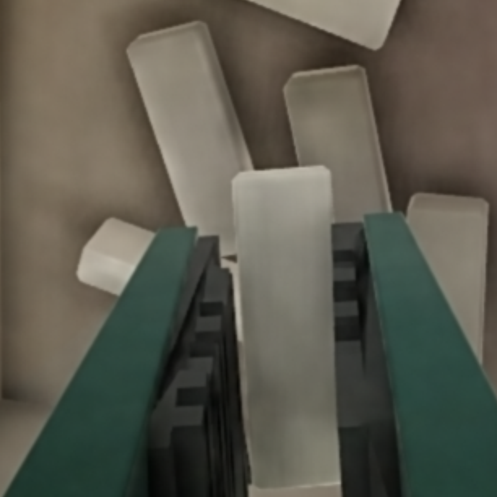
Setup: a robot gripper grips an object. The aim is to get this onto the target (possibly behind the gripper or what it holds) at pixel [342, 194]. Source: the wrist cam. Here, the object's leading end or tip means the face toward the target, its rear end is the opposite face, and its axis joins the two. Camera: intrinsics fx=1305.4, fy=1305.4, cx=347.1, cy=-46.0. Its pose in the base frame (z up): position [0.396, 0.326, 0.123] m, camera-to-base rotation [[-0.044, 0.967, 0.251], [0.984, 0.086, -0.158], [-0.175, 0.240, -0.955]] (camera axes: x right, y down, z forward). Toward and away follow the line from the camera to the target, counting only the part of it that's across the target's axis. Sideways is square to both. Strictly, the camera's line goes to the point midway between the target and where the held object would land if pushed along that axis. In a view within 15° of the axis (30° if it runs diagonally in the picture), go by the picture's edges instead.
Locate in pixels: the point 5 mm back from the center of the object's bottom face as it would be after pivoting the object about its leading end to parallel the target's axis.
(282, 343)

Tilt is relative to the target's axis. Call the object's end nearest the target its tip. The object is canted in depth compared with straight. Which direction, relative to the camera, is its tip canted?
Away from the camera

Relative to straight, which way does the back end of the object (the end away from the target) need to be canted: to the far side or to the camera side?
Far side

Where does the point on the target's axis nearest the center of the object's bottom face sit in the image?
(285, 326)

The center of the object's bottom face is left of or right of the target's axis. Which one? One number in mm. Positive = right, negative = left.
0

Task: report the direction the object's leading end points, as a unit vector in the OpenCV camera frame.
[-0.01, 0.12, 0.99]

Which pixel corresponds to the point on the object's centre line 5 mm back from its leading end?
(291, 326)

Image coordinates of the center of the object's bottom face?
(293, 319)

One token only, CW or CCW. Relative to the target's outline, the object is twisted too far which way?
CW

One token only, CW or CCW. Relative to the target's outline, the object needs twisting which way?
CCW

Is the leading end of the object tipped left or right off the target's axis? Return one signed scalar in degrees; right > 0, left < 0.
-2

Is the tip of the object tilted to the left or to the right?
The tip is tilted to the left.

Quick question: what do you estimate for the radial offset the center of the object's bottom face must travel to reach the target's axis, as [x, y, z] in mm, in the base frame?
[1.0, -0.8, 0.0]

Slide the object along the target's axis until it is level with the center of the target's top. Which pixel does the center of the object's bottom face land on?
(348, 188)

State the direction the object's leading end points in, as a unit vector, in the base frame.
[0.37, -0.16, -0.92]

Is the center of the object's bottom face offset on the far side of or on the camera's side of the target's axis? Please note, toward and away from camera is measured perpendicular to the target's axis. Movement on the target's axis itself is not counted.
Camera's side

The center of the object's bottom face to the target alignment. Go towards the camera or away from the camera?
Away

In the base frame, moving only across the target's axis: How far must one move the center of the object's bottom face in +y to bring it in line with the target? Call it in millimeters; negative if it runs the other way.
-1

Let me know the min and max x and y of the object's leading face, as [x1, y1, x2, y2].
[234, 164, 352, 478]

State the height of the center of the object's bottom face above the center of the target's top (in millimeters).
34 mm

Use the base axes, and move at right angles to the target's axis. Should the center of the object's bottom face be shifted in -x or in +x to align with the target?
+x

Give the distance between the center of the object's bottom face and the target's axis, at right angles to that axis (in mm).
1 mm
